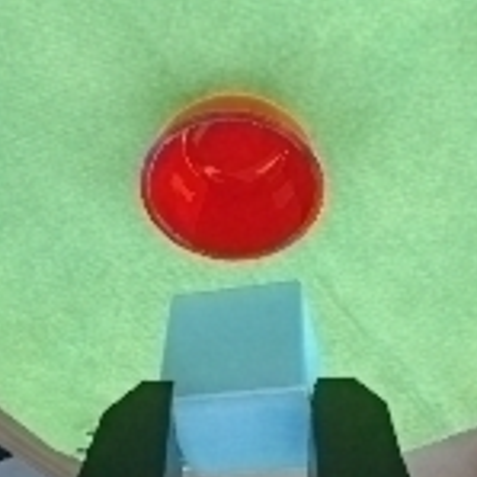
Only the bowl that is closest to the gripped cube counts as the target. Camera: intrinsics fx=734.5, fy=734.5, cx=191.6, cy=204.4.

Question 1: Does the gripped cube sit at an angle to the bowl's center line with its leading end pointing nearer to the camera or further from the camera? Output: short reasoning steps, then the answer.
If it were straight, the gripped cube would be seen about 46° from end-on
It's seen about 50° from end-on
Its back end leans 50 - 46 = 4° further from the camera, so its leading end points nearer to the camera
=> Nearer

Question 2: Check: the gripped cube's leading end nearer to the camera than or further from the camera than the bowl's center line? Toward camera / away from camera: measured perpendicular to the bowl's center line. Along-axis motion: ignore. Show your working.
Leading end at (247, 326), bowl at (231, 192)
Gap along the axis ≈ 54.1 mm
Pushed straight in, it lands at (255, 167)
Its miss has a component of 27.3 px nearer to the camera
Scale that way ≈ 3.25 px/mm
Offset = 27.3 / 3.25 = 8.4 mm
=> Nearer

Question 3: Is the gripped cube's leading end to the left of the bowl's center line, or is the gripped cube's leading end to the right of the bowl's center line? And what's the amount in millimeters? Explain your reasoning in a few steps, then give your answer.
Leading end at (247, 326), bowl at (231, 192)
Gap along the axis ≈ 54.1 mm
Pushed straight in, it lands at (255, 167)
Its miss has a component of 22.5 px to the right
Scale that way ≈ 3.98 px/mm
Offset = 22.5 / 3.98 = 5.7 mm
=> Right, 5.7 mm

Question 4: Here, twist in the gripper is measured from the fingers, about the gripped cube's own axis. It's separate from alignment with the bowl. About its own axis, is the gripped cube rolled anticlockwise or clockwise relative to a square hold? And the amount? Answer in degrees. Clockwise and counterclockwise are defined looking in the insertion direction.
Anticlockwise, 10°
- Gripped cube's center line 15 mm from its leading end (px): (245, 393)
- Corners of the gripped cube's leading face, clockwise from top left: (169, 293), (301, 276), (321, 357), (200, 369)
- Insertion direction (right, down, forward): [0.10, -0.60, 0.79]
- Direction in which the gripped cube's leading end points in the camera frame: [0.08, -0.65, 0.75]
